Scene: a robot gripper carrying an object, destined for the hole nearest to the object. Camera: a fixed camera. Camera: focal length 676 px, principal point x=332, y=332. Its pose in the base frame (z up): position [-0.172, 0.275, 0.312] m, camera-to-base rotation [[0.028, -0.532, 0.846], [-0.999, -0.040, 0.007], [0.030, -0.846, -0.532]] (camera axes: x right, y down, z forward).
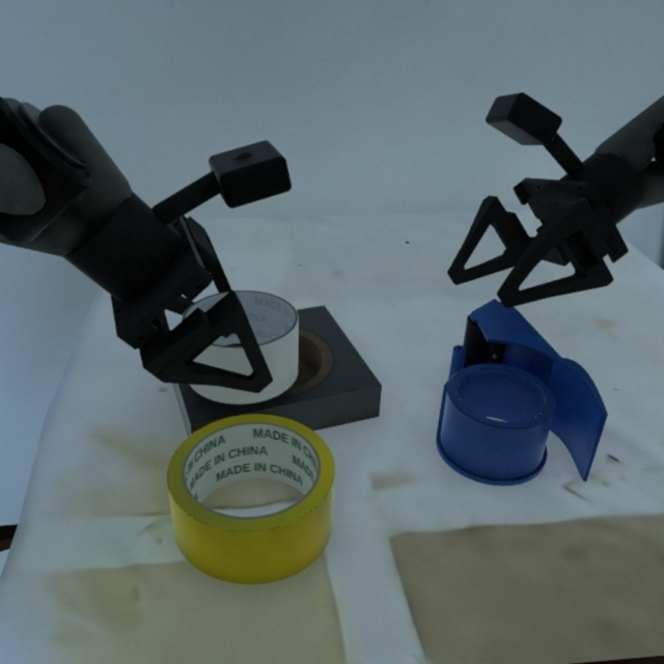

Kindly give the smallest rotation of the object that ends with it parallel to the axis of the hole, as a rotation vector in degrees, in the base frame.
[0, -1, 0]
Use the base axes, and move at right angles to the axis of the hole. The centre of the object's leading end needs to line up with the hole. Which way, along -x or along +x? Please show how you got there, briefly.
Move right ≈ 19.3 mm, along [0.14, -0.99, 0.00]
Move to the far side ≈ 18.7 mm, along [0.99, 0.14, 0.00]
x: 19.3 × 0.14 + 18.7 × 0.99 = 21.2 mm
=> +x
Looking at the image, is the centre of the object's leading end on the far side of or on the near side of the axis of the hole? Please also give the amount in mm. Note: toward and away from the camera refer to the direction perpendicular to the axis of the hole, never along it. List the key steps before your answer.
Bottom at x=242, y=370, hole at x=268, y=358
Gap along the axis ≈ 3.0 mm
Pushed straight in, it lands at x=243, y=374
Its miss has a component of 14.4 px to the near side
Scale that way ≈ 0.77 px/mm
Offset = 14.4 / 0.77 = 18.7 mm
=> near side, 18.7 mm
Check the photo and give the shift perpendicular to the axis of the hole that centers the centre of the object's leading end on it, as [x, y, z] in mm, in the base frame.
[21.2, -16.4, 0.0]
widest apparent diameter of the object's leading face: 111 px
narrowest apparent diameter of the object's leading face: 62 px
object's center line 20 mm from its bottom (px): x=241, y=347
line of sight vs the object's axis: 55°
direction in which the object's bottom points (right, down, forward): [-0.03, 0.85, 0.52]
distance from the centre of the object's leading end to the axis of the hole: 26.9 mm
